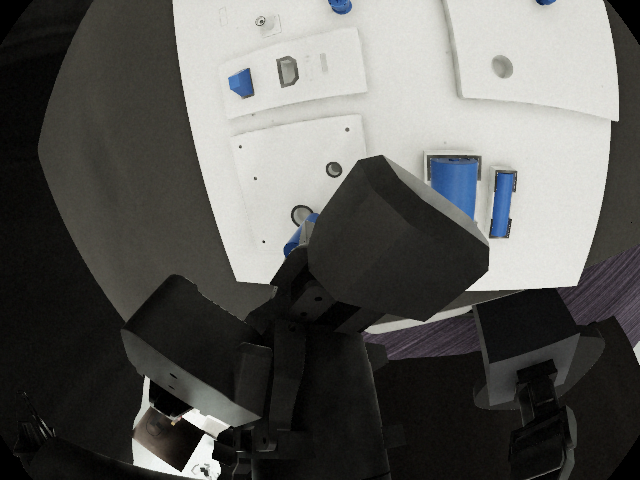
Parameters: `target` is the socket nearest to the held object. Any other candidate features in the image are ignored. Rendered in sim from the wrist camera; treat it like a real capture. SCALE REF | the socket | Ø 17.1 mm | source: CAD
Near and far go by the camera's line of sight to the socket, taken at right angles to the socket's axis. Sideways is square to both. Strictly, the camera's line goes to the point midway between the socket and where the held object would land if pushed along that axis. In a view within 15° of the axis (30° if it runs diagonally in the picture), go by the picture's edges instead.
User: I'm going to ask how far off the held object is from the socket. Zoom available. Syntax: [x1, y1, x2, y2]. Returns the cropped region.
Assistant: [270, 180, 370, 280]
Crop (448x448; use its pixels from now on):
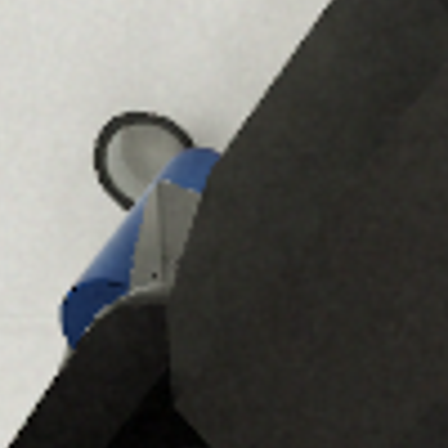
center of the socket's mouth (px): (148, 166)
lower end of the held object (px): (204, 186)
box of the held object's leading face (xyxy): [162, 146, 247, 226]
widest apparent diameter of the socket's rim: 92 px
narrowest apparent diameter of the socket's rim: 78 px
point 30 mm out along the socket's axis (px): (87, 238)
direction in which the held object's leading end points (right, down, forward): [0.27, -0.47, 0.84]
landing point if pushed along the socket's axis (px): (209, 180)
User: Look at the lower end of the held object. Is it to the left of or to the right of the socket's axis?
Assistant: right
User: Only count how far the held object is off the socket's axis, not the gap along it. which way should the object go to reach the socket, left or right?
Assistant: left
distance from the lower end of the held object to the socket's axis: 11.9 mm
